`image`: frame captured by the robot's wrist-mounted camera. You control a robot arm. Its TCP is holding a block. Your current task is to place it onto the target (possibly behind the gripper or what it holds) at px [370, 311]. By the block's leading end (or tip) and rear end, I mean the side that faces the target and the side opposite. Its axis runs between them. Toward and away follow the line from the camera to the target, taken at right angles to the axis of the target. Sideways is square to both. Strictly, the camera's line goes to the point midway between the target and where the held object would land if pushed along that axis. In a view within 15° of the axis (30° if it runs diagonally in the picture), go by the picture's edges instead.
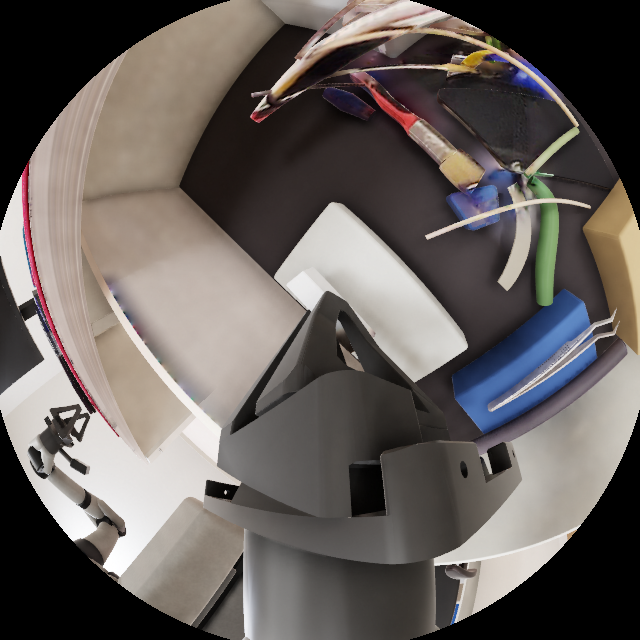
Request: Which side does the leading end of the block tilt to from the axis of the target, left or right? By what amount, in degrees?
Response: Right, 4°
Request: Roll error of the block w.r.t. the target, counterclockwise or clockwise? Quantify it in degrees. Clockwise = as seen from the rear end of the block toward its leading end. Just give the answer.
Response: 0°
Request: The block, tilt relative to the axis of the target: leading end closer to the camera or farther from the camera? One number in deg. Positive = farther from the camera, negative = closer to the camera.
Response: +2
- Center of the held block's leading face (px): (335, 305)
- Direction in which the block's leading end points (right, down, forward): [0.41, -0.36, 0.84]
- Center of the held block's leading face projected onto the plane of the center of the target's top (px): (344, 294)
